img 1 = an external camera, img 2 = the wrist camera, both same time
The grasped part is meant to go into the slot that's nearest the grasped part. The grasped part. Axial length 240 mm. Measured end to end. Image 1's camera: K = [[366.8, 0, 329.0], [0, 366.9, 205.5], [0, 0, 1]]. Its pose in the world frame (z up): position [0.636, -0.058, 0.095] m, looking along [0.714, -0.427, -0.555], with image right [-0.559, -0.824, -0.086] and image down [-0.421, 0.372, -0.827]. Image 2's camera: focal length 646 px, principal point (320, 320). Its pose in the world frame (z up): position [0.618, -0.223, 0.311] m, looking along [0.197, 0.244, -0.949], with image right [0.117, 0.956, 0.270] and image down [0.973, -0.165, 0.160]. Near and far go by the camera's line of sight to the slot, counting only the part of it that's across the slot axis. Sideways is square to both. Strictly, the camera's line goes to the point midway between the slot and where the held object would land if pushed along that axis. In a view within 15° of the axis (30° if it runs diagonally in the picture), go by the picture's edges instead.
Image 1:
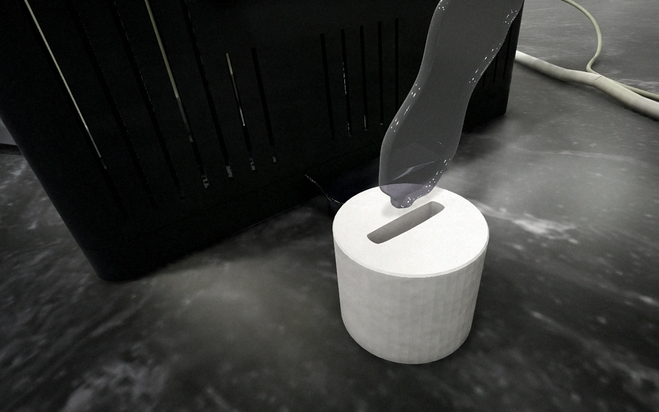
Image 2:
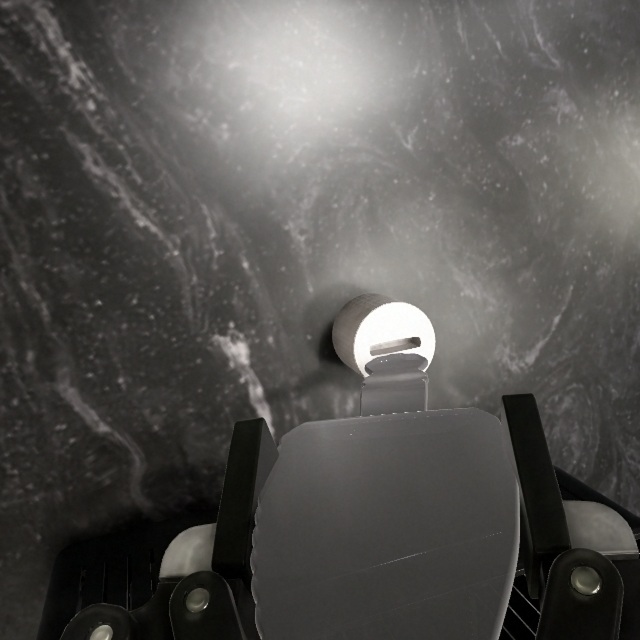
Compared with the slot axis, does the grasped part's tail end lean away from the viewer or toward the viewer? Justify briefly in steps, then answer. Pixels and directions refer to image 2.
Leading end at (396, 356)
50 mm back along its center line: (394, 378)
If it were straight, that would be at (445, 383)
The difference has a component of 41.4 px toward the viewer
At about 2.27 px/mm, that's 41.4 / 2.27 = 18.2 mm
Its tail end leans asin(18.2 / 50) = 21° that way, so its leading end points away from the viewer
Final answer: toward

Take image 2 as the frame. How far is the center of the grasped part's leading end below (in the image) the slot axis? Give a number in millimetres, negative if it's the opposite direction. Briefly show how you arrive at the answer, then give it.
Leading end at (396, 356), slot at (395, 345)
Gap along the axis ≈ 2.1 mm
Pushed straight in, it lands at (394, 355)
Its miss has a component of 8.3 px toward the bottom of the picture
Scale that way ≈ 2.13 px/mm
Offset = 8.3 / 2.13 = 3.9 mm
Final answer: 3.9
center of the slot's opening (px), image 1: (407, 221)
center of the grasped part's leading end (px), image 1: (399, 207)
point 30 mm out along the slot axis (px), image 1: (412, 116)
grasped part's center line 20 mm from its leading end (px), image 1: (427, 140)
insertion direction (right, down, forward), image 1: [0.09, 0.83, 0.56]
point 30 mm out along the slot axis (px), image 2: (422, 359)
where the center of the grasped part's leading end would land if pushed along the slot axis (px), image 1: (399, 213)

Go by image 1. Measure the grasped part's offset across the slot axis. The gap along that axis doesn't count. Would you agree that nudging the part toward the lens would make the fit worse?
No

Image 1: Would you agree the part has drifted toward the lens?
No
